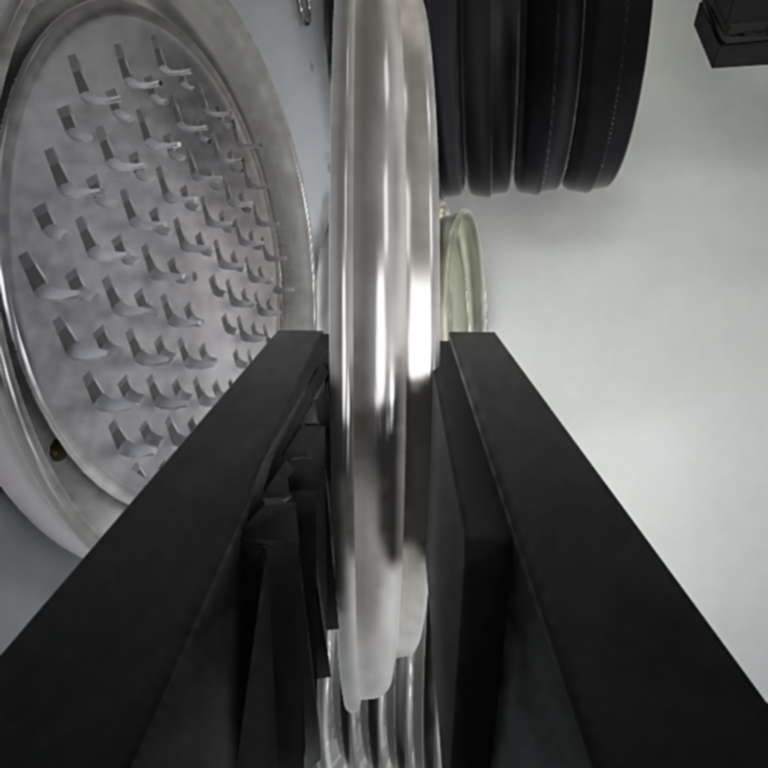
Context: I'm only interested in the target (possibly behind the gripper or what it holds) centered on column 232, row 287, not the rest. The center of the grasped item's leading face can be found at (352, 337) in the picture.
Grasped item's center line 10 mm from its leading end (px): (395, 337)
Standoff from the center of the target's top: 33.1 mm
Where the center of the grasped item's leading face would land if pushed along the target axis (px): (221, 338)
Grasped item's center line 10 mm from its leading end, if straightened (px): (394, 337)
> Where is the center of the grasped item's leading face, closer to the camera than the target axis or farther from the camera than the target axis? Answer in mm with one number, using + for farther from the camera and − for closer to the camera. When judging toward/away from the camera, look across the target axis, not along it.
-7.7
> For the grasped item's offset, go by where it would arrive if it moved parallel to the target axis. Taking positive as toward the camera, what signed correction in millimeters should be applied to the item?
-7.7 mm
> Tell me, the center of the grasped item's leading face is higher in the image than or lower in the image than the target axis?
Lower
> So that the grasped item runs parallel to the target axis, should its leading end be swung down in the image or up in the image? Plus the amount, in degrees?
Down, 1°
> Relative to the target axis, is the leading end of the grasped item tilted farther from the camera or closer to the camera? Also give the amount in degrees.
Closer, 12°
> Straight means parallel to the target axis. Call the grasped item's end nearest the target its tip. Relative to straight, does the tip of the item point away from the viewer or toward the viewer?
toward
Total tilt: 12°
